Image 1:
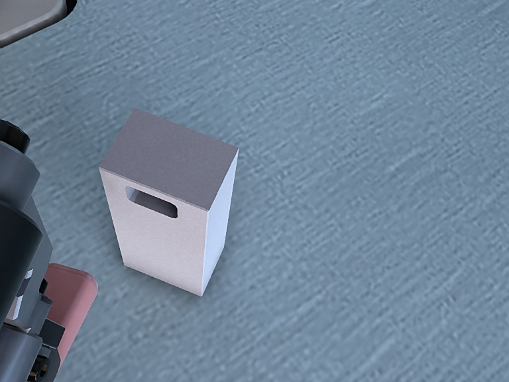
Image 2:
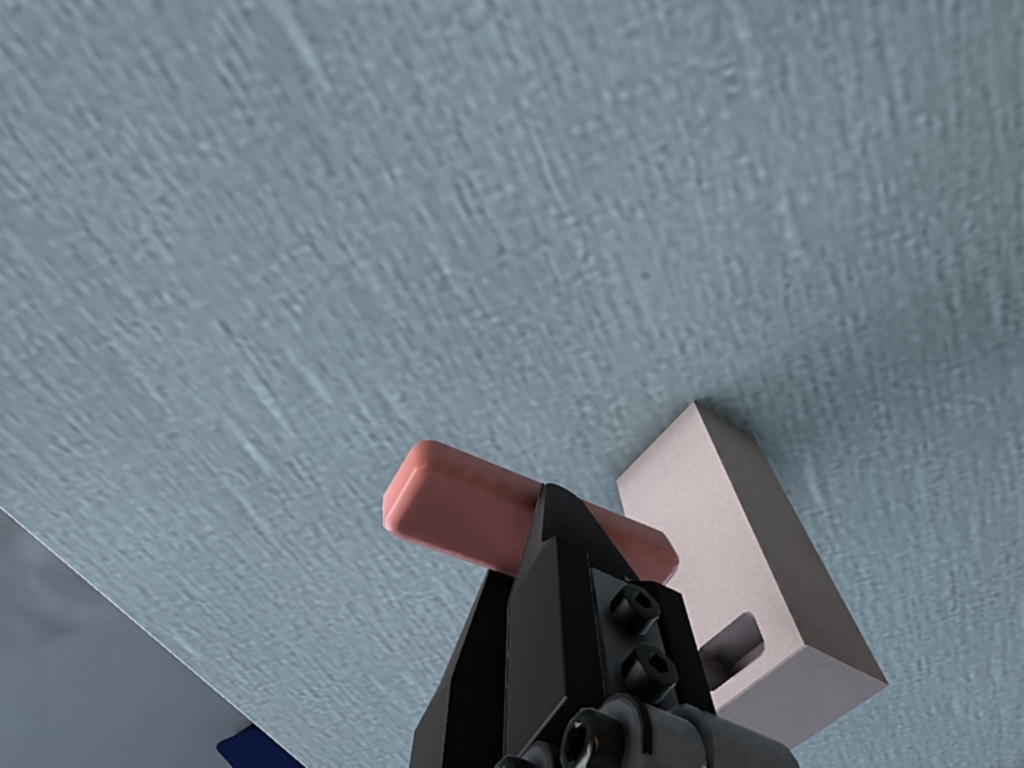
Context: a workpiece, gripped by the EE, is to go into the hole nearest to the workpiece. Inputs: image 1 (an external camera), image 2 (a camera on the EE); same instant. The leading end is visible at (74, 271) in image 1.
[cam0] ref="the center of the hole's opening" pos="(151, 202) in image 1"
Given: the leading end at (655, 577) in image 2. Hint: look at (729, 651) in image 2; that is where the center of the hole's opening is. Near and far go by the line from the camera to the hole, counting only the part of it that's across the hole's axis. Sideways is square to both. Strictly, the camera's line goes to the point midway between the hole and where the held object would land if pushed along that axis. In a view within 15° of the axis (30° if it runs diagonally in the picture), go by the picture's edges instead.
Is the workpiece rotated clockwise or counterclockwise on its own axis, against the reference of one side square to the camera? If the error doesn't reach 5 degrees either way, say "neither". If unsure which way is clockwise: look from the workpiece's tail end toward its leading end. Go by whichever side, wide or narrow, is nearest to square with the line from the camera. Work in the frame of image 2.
clockwise
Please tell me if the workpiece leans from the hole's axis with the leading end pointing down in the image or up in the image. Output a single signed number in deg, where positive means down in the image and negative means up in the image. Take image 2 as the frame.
-5
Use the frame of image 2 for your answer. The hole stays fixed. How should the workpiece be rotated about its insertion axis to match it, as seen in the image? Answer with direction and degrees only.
clockwise 9 degrees
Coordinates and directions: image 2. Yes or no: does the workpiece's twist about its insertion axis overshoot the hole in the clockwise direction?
No
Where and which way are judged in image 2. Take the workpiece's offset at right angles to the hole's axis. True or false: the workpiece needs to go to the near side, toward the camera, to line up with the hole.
False
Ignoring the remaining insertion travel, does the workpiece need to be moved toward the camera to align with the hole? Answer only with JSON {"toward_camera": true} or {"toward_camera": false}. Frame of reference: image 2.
{"toward_camera": false}
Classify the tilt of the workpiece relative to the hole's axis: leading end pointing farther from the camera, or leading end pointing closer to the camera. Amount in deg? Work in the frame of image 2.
farther, 1 degree
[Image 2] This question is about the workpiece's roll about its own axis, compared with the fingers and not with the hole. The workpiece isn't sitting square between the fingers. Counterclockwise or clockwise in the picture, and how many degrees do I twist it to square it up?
Clockwise, 2°
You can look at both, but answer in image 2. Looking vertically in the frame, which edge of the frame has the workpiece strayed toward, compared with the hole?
The top edge
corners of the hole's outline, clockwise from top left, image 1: (124, 184), (177, 205), (177, 220), (127, 200)
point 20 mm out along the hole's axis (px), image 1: (123, 254)
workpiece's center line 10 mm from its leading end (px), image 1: (59, 301)
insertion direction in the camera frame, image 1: [0.36, -0.81, 0.47]
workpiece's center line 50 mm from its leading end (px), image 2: (436, 495)
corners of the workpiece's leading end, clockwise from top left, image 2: (669, 534), (687, 564), (642, 621), (627, 589)
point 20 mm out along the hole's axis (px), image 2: (662, 620)
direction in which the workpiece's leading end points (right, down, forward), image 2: [0.84, 0.39, 0.37]
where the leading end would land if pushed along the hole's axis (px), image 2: (765, 630)
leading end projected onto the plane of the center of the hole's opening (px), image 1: (122, 189)
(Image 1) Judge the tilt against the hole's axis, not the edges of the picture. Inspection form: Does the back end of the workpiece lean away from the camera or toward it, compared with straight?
The back end leans 5° toward the camera.
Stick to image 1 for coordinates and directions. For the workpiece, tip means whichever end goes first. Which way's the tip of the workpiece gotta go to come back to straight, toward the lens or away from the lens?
Toward
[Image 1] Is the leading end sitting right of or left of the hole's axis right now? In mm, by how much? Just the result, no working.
left, 10.5 mm
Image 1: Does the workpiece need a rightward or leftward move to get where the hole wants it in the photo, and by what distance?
Rightward, 10.5 mm
